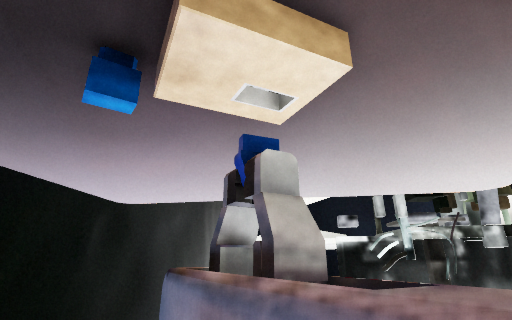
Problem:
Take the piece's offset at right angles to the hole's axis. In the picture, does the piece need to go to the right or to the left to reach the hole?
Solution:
It needs to go to the right.
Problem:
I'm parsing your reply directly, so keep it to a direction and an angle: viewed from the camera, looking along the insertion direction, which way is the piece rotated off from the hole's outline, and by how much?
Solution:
counterclockwise 7°
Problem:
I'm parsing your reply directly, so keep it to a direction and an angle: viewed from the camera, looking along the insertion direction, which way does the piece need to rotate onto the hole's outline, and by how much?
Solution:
clockwise 7°
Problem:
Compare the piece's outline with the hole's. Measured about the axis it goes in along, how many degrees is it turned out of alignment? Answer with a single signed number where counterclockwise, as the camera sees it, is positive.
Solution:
+7 degrees
